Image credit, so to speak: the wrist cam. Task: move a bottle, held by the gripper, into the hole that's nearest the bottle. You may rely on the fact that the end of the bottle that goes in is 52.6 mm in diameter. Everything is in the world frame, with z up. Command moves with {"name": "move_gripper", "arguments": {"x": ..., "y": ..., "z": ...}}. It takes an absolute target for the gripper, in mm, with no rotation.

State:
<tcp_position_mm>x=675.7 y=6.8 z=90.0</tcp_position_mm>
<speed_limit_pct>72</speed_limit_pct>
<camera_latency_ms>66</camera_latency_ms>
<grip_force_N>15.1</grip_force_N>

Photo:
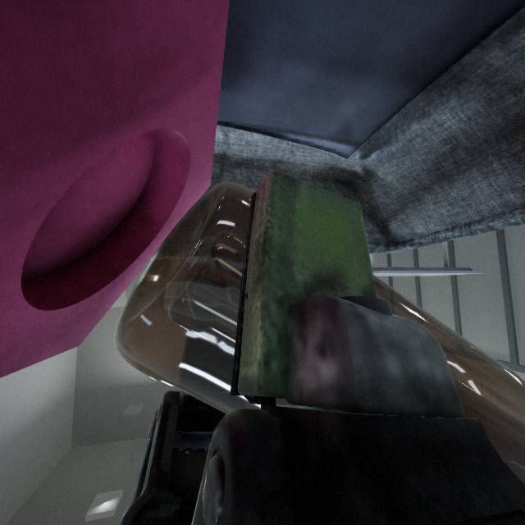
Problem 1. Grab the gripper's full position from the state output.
x=675.7 y=6.8 z=90.0
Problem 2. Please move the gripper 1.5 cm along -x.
{"name": "move_gripper", "arguments": {"x": 660.7, "y": 6.8, "z": 90.0}}
